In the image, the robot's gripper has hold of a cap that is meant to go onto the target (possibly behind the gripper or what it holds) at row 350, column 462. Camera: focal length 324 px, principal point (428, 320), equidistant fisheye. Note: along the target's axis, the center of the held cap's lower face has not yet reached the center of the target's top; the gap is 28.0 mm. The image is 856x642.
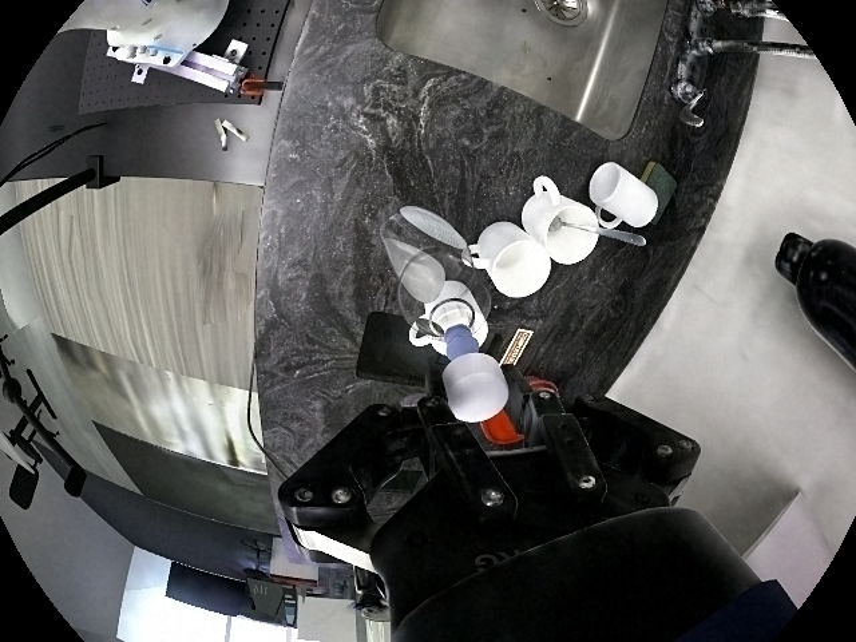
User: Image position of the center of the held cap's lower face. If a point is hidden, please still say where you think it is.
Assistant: (471, 378)
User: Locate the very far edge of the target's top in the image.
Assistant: (466, 362)
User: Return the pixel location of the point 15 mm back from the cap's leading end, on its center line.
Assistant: (477, 396)
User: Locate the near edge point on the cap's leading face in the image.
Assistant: (463, 354)
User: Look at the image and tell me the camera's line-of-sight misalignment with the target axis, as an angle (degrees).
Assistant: 41 degrees
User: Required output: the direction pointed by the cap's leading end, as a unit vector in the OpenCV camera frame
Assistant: [-0.08, -0.46, 0.89]
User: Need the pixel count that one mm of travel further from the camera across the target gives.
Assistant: 1.3
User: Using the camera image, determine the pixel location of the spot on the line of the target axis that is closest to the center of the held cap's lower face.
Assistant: (473, 382)
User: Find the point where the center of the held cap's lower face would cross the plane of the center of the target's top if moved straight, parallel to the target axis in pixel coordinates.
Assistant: (461, 345)
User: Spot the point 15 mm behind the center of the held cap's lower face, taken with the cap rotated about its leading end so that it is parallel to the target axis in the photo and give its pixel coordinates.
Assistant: (478, 399)
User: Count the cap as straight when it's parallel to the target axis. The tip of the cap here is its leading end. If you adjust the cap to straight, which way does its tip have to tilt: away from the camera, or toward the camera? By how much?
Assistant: Toward the camera, 7 degrees
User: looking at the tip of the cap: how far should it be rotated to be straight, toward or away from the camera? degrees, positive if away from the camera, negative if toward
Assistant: -7°
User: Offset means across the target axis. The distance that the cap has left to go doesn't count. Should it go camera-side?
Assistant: No.
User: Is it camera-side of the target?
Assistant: Yes.
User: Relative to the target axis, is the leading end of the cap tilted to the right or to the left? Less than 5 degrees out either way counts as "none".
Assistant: none
